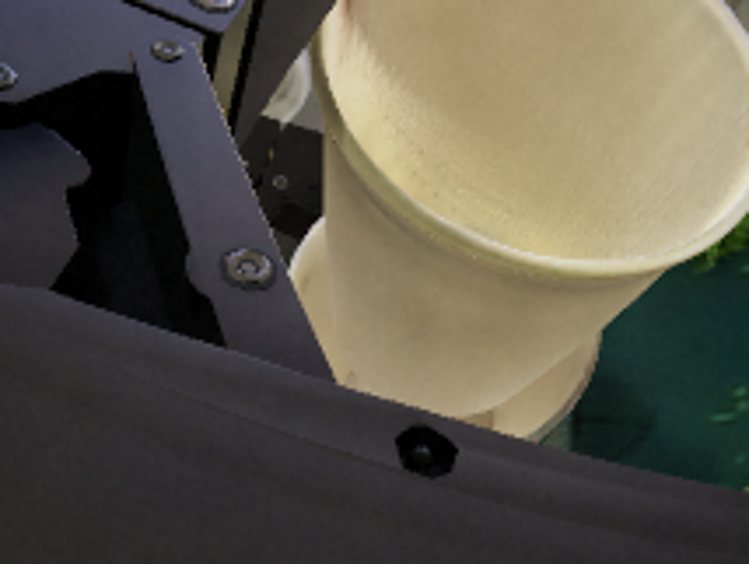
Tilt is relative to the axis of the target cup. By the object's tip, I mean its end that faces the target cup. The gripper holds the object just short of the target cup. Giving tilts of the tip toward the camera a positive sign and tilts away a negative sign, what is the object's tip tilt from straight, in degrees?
+5°
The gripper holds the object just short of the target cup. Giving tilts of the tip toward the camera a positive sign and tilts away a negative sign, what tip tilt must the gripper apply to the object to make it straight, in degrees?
-5°
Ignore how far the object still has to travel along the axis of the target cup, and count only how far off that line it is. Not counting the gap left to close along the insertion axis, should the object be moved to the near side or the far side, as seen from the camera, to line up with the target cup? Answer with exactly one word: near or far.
far
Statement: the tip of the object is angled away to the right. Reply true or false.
false
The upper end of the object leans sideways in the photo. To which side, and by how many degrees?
Right, 4°
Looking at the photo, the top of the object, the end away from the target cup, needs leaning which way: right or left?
left
